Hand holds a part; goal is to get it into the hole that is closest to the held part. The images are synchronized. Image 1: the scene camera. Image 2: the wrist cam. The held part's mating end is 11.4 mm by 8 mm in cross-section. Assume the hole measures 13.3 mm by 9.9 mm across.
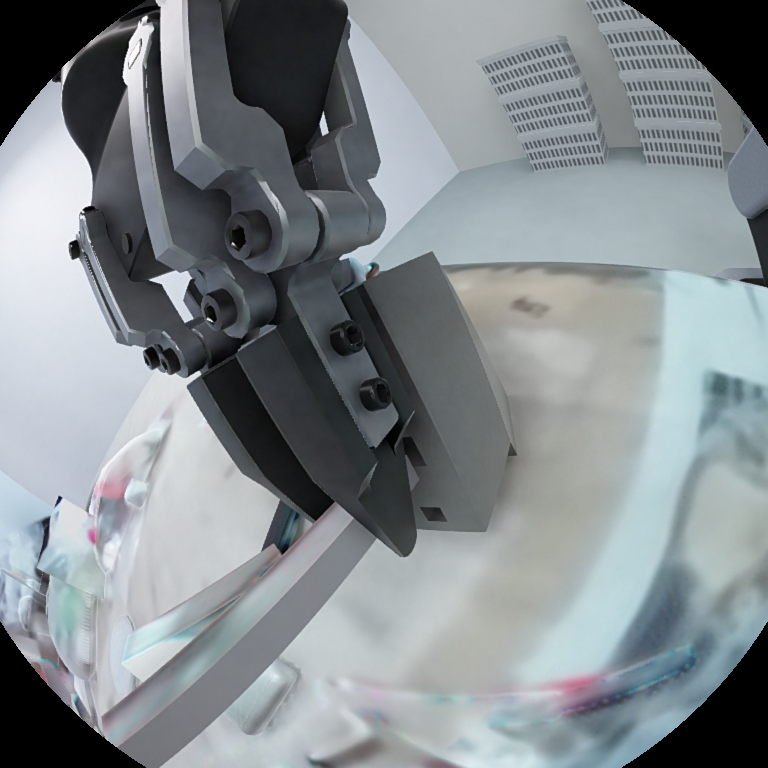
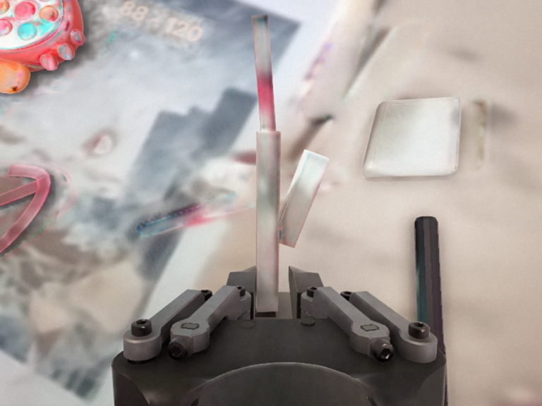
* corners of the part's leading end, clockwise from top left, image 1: (374, 459), (406, 454), (419, 478), (387, 482)
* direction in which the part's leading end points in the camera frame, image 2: [0.01, 0.97, 0.25]
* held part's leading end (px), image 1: (396, 469)
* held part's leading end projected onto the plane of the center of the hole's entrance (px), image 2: (266, 310)
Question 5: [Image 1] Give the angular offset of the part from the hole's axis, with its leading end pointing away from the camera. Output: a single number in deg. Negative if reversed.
6
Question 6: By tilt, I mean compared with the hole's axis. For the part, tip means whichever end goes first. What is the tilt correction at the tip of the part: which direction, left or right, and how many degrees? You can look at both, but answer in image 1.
Left, 5°
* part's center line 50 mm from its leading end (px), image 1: (268, 618)
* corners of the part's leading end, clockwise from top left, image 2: (255, 305), (276, 303), (278, 311), (256, 312)
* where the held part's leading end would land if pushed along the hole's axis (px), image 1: (398, 465)
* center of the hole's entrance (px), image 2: (262, 313)
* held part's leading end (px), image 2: (266, 308)
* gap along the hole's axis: 1.3 mm
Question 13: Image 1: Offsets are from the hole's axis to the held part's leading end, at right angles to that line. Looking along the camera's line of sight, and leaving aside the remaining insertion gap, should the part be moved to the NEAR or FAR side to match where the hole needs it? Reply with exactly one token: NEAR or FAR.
NEAR
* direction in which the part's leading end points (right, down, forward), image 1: [0.48, -0.39, 0.79]
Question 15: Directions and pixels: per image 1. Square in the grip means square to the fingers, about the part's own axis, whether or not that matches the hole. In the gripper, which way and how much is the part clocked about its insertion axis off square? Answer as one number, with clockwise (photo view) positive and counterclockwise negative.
-5°
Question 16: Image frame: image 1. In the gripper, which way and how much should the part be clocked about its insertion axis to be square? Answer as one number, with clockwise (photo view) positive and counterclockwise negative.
5°
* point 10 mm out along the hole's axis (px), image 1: (380, 480)
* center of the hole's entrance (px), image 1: (398, 453)
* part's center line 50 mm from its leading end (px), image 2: (265, 217)
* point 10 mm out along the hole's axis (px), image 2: (263, 295)
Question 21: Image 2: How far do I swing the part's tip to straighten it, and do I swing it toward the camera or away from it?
7°, toward the camera
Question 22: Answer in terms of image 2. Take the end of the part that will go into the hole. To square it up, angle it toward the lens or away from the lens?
Toward the lens
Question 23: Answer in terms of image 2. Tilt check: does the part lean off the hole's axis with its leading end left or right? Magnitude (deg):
right, 1°
